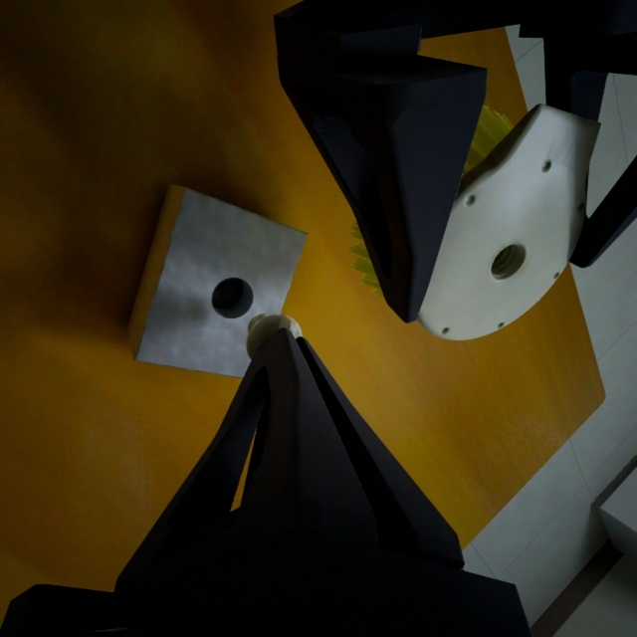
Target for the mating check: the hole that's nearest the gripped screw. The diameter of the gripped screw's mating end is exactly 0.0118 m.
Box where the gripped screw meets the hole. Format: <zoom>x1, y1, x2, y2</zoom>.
<zoom>170, 250, 300, 380</zoom>
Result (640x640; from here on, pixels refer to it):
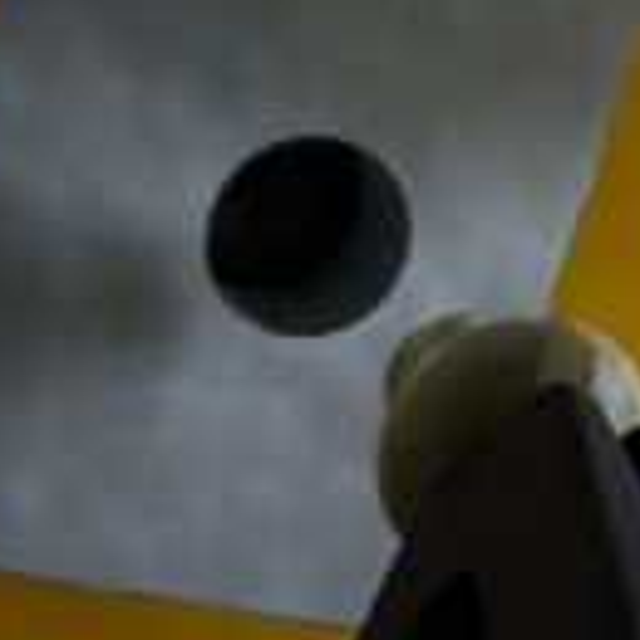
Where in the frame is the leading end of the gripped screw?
[454, 378]
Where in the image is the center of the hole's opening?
[310, 238]
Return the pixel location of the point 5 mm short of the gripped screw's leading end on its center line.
[474, 401]
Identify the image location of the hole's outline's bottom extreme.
[316, 337]
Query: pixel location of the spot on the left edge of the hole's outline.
[204, 252]
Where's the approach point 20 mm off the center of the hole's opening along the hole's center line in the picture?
[385, 308]
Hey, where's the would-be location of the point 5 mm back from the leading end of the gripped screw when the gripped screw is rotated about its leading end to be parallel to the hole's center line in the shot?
[476, 399]
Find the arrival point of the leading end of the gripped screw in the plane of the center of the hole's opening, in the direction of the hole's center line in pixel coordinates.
[379, 307]
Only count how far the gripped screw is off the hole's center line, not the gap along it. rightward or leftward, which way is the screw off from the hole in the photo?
rightward
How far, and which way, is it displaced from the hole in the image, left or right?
5 mm right
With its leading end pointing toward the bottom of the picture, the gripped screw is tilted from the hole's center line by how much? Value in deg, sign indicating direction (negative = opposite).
-2
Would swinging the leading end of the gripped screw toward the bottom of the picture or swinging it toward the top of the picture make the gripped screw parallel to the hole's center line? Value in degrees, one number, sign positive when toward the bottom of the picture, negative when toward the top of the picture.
2
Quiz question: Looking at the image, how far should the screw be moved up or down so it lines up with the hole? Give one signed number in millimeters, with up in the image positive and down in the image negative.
+7 mm
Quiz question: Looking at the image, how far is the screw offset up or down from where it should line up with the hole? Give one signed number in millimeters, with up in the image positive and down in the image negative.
-7 mm
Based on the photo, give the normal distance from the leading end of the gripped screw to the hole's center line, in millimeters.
9 mm
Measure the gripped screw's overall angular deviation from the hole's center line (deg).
3°
